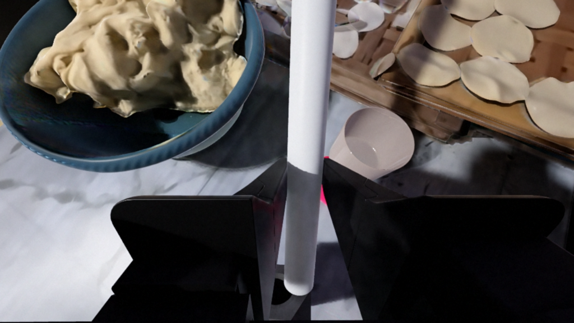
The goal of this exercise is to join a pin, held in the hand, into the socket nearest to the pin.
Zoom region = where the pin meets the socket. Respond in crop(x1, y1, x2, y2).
crop(230, 173, 380, 323)
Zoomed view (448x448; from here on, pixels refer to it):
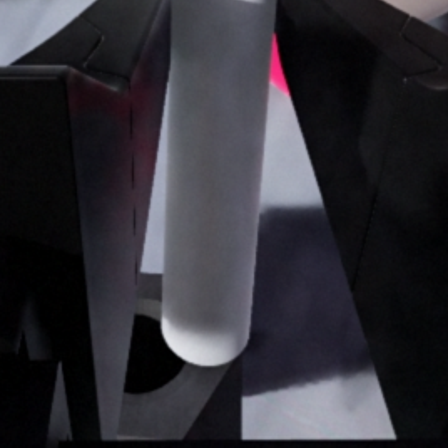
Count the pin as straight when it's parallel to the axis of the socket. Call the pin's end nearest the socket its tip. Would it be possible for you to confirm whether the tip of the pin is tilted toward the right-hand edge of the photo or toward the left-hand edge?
It is tilted toward the left-hand edge.
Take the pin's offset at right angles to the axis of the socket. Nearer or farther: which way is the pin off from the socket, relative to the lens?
Farther
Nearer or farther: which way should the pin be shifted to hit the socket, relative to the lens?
Nearer
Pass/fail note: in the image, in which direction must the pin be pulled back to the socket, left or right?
Left
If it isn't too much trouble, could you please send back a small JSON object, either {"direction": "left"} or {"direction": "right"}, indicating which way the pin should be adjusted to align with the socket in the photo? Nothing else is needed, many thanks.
{"direction": "left"}
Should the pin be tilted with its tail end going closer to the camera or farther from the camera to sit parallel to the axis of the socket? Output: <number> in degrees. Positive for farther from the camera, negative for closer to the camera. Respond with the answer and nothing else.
0
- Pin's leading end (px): (205, 324)
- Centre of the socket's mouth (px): (139, 342)
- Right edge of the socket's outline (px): (190, 339)
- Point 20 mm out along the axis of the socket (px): (135, 269)
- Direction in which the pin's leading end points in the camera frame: [-0.03, 0.96, 0.27]
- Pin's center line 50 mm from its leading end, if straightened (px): (201, 130)
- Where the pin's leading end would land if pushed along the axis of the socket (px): (205, 330)
